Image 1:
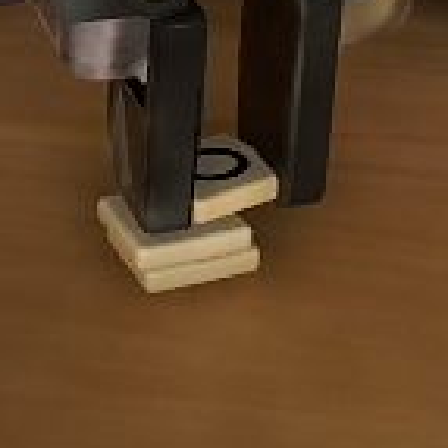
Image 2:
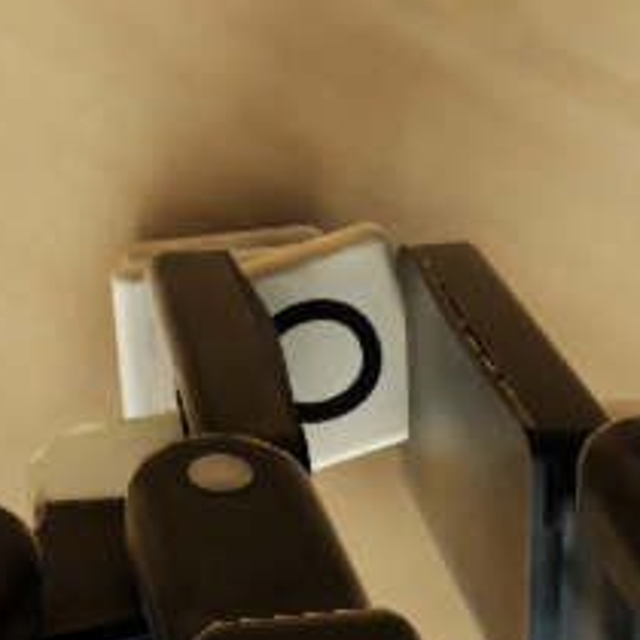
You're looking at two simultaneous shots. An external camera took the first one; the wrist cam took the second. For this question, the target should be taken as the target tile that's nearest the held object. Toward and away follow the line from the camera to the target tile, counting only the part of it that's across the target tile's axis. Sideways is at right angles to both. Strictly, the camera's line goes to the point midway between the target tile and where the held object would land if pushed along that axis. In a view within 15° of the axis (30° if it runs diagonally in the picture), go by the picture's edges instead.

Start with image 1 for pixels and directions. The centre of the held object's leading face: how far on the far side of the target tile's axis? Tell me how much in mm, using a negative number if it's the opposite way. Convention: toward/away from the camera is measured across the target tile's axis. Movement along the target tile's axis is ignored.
4

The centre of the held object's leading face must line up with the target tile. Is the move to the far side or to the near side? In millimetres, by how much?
near side, 4 mm

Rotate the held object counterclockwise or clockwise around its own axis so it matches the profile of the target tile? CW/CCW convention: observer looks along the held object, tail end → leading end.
clockwise

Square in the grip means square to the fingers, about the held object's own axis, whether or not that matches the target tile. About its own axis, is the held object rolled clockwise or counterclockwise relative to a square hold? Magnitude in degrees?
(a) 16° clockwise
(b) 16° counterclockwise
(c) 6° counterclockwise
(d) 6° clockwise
b

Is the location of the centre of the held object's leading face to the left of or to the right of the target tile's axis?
right

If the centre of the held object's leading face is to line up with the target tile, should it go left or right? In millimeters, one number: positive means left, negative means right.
6
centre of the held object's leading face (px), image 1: x=212, y=188
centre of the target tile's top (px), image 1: x=174, y=211
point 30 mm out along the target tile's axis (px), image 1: x=177, y=30
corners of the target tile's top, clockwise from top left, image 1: x=94, y=194, x=207, y=174, x=255, y=228, x=138, y=251
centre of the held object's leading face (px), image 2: x=306, y=347
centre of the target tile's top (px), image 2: x=227, y=364
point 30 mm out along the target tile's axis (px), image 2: x=297, y=499
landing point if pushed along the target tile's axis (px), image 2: x=302, y=340
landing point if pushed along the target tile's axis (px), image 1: x=212, y=199
